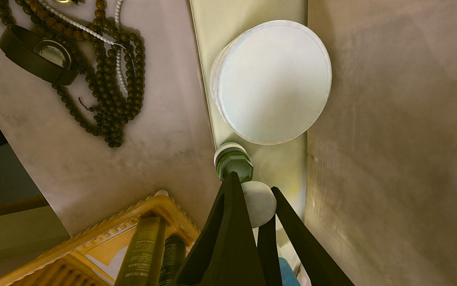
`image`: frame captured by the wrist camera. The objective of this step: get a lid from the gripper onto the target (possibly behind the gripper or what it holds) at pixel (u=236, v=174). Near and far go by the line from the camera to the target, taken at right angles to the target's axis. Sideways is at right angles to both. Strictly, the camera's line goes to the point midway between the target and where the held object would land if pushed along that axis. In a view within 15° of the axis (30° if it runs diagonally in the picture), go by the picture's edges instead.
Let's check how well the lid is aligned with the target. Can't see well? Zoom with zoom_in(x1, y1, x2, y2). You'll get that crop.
zoom_in(200, 140, 300, 240)
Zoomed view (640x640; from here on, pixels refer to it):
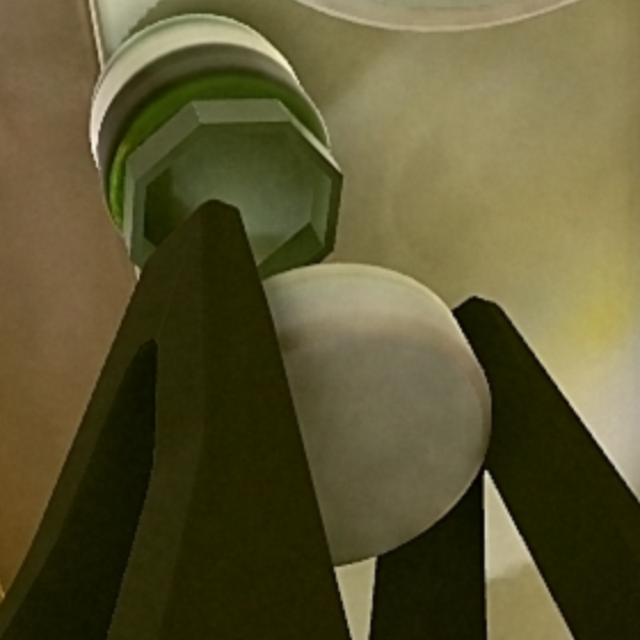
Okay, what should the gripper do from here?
Swing the lid's back end 2° right, pivoting on its leading end. Move the lid 7.7 mm closer to the camera. Then guide it straight on.
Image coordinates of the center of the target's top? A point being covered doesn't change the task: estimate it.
(237, 218)
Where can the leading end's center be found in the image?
(315, 390)
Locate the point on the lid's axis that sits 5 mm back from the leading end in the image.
(328, 425)
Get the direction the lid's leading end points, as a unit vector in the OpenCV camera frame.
[-0.16, -0.41, 0.90]
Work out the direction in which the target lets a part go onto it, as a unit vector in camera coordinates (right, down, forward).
[-0.18, -0.37, 0.91]
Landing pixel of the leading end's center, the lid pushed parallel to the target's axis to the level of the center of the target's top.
(261, 265)
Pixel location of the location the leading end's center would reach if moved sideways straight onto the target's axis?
(288, 338)
